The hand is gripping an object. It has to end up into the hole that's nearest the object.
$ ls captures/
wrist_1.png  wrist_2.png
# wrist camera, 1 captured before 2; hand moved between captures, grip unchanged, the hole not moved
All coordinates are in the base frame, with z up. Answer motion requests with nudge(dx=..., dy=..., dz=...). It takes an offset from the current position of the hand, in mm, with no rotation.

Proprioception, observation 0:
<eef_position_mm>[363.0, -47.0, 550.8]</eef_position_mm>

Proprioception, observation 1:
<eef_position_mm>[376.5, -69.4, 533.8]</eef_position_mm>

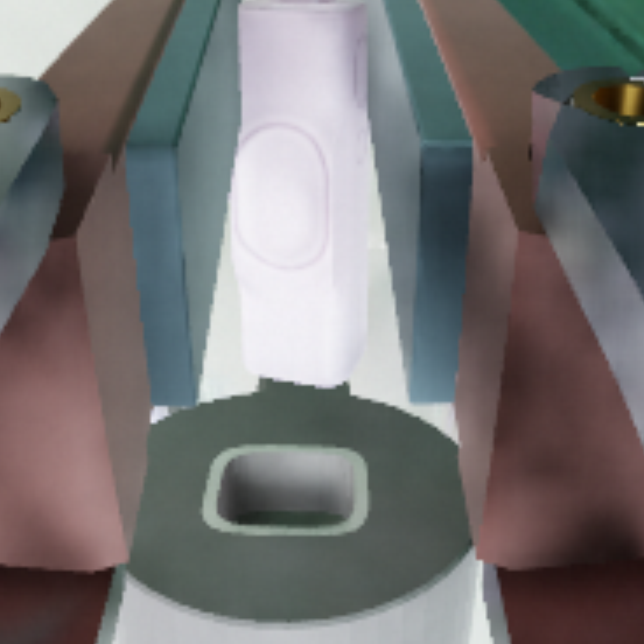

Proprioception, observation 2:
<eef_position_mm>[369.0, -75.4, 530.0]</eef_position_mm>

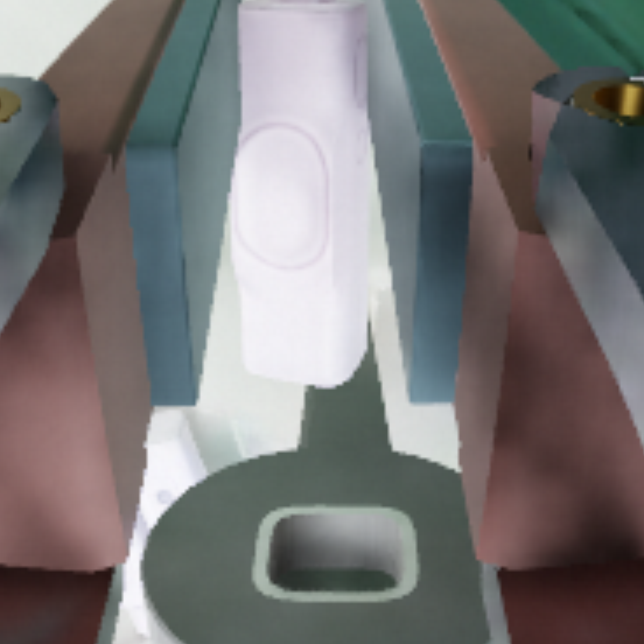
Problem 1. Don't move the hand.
nudge(dx=0.0, dy=0.0, dz=0.0)
